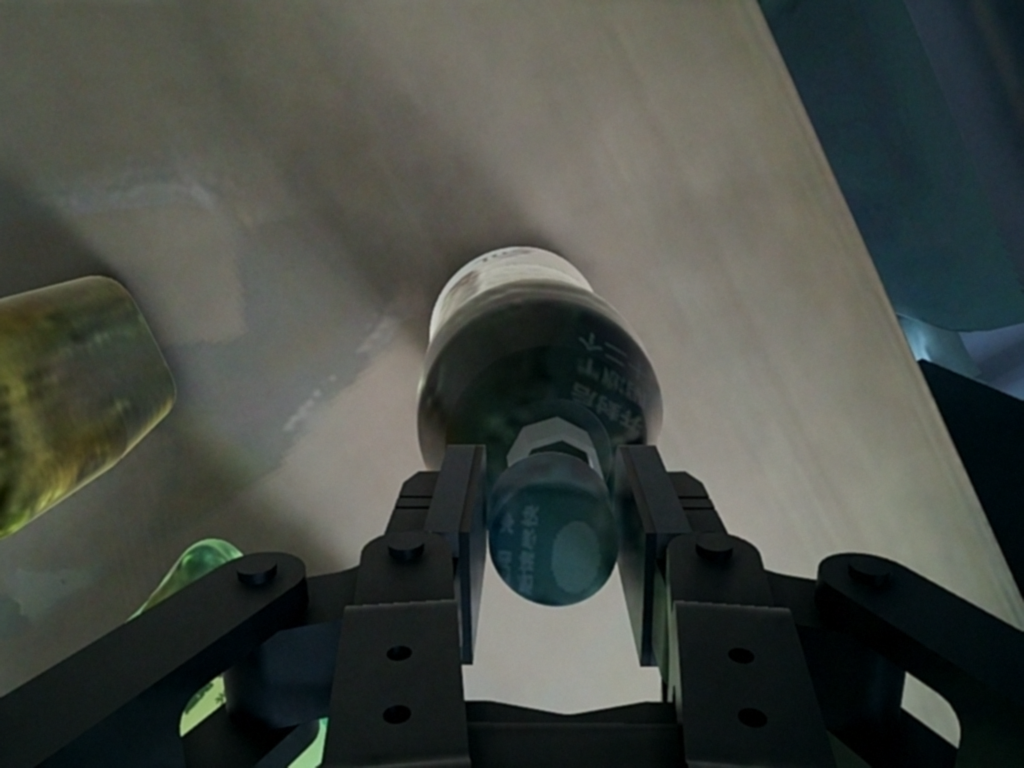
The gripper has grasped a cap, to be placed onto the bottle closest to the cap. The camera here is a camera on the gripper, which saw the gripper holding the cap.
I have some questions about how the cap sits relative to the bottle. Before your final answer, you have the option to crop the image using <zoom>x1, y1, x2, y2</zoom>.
<zoom>460, 380, 700, 620</zoom>
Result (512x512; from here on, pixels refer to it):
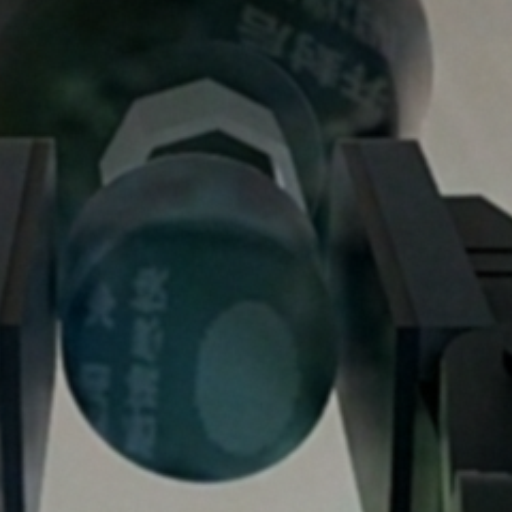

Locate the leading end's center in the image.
[192, 282]

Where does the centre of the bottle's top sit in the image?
[207, 210]

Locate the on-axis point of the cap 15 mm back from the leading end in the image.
[200, 359]

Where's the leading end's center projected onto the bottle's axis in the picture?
[227, 281]

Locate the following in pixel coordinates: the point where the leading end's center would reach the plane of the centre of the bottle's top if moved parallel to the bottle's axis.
[175, 211]

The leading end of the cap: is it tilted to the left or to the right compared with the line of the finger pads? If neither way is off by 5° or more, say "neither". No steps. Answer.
neither

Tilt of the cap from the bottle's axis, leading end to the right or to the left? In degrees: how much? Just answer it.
right, 3°

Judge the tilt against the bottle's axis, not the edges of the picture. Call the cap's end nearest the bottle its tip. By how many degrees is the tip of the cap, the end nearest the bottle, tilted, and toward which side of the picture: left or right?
3° to the right
